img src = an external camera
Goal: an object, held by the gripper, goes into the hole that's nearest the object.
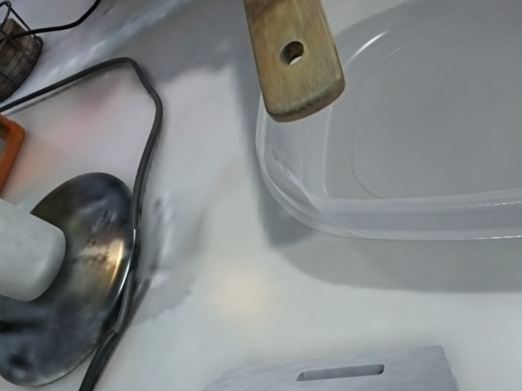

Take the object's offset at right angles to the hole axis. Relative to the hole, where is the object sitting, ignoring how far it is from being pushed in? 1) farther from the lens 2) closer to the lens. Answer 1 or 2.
2
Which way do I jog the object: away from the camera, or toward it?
away
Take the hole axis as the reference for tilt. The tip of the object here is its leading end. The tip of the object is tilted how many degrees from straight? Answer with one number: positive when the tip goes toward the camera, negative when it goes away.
+12°
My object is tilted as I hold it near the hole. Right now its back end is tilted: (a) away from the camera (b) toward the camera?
a
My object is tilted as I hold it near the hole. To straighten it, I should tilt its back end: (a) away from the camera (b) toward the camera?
b
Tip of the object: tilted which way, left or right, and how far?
2° to the left
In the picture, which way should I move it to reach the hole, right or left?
left
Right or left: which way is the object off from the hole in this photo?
It's off to the right.
